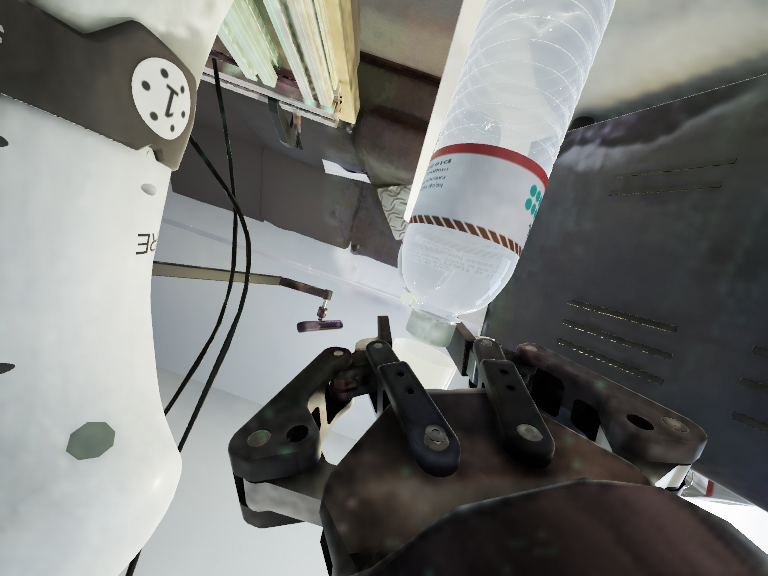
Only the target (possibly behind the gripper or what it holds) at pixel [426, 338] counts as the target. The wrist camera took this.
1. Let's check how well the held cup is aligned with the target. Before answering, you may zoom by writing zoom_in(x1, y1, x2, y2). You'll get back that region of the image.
zoom_in(380, 300, 480, 400)
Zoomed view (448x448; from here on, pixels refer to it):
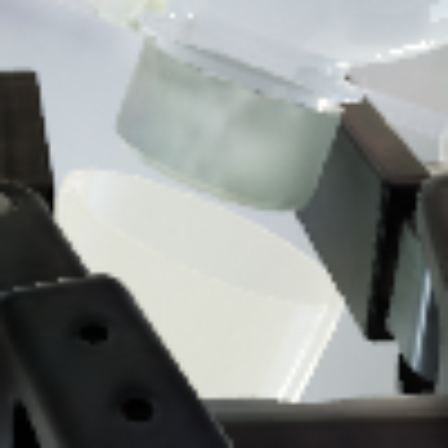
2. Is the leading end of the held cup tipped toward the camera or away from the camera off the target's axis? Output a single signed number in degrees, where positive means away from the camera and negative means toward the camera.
1
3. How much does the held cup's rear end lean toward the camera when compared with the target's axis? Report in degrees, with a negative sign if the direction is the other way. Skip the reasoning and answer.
1
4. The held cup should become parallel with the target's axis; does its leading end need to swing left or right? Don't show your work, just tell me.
Left
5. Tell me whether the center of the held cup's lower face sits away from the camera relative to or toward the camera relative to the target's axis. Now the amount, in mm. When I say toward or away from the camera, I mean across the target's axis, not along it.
Hard to tell from this view: probably between 9.0 mm toward and 3.0 mm away. I'd look again from closer, or from another side.
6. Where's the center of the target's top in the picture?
(207, 171)
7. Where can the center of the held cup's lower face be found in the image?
(202, 231)
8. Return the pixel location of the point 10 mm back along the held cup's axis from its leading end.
(175, 300)
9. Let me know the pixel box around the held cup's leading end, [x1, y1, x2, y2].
[64, 167, 346, 308]
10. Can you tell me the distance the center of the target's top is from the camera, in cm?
15.6 cm
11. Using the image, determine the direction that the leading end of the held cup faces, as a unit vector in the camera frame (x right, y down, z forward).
[0.35, -0.93, -0.07]
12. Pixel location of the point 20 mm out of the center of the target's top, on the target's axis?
(157, 309)
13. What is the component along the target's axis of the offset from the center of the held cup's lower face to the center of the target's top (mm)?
7.7
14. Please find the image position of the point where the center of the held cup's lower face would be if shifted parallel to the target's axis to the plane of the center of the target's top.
(221, 178)
